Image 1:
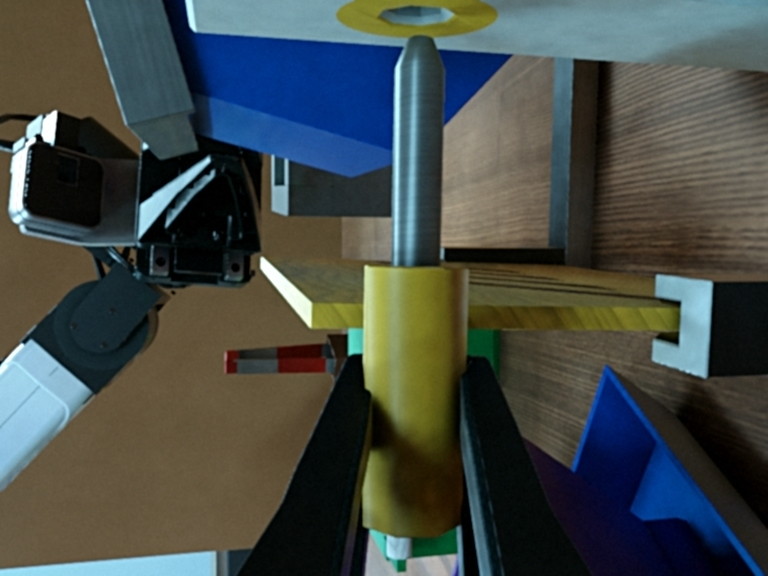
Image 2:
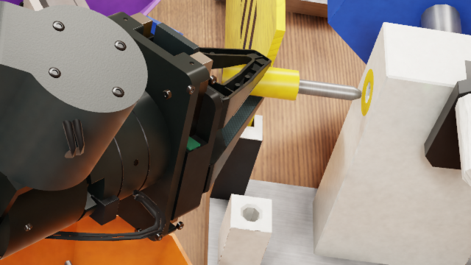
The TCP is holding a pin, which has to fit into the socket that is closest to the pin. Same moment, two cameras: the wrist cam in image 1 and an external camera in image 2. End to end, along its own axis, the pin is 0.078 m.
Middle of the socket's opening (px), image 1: (416, 17)
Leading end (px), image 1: (420, 37)
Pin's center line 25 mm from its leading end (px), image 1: (417, 196)
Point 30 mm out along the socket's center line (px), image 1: (413, 205)
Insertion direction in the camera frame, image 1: [0.01, -1.00, -0.09]
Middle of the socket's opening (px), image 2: (367, 92)
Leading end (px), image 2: (360, 94)
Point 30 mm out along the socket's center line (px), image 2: (313, 84)
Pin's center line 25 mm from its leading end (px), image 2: (316, 88)
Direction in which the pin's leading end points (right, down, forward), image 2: [0.98, 0.12, 0.17]
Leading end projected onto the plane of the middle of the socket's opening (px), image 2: (367, 95)
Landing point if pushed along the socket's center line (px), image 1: (421, 14)
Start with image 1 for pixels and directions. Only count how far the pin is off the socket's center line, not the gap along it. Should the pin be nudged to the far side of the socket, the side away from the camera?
Yes
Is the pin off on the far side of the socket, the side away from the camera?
No
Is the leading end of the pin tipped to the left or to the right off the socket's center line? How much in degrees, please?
0.3 degrees right
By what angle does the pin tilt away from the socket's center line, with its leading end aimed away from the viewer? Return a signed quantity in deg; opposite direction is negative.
1.7
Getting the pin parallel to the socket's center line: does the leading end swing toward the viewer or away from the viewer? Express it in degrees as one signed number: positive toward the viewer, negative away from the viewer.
1.7
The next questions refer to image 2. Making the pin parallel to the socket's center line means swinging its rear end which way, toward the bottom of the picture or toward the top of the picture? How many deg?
0.6 degrees up
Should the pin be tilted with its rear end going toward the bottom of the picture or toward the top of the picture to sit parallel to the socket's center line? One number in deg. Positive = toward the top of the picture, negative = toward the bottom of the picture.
0.6
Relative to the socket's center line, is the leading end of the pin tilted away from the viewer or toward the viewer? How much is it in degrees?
1.6 degrees away
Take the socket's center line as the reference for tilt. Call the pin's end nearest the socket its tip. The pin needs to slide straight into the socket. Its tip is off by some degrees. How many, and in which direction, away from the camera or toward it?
1.6 degrees, away from the camera.
